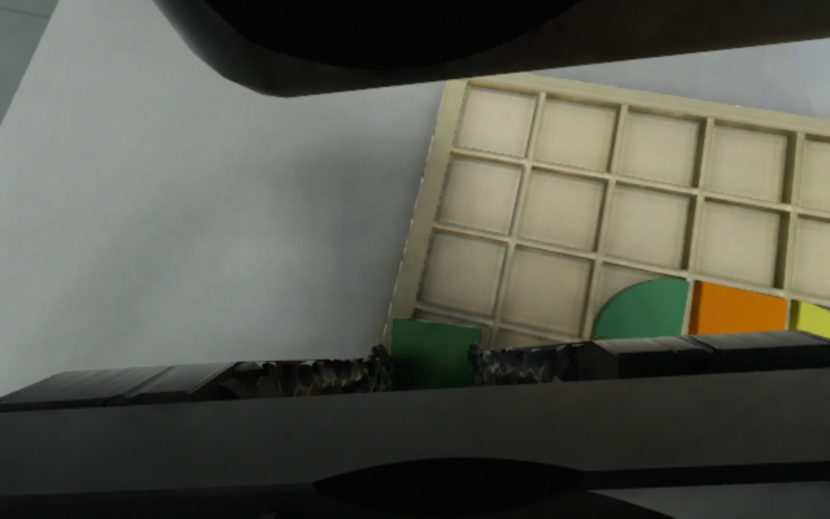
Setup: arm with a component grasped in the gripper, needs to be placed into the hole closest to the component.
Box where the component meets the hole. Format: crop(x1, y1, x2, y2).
crop(340, 260, 560, 480)
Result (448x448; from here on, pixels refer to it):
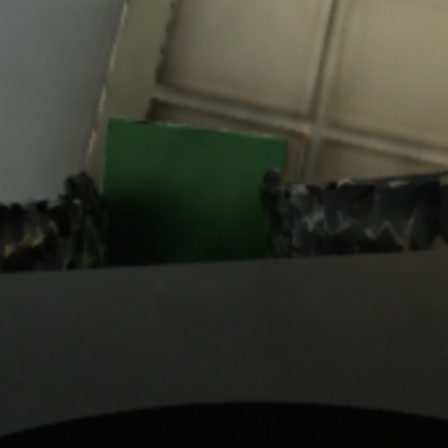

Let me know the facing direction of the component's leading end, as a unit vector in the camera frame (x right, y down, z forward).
[0.06, 0.15, 0.99]

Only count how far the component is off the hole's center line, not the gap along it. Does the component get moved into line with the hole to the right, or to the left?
right

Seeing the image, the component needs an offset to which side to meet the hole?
The right

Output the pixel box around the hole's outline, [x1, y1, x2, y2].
[110, 94, 309, 302]

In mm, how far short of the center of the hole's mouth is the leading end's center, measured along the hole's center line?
Unclear from nearly end-on: probably 7 to 20 mm. A look from the side would help.

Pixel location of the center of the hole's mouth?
(210, 195)

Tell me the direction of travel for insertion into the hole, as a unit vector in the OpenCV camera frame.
[0.07, 0.16, 0.99]

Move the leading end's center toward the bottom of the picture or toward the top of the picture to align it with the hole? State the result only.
up

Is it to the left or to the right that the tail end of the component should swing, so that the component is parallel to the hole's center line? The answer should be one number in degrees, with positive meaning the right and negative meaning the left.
0

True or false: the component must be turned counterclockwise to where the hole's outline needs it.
False

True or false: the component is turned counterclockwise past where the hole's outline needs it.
True

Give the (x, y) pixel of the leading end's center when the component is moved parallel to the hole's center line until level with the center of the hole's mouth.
(189, 203)
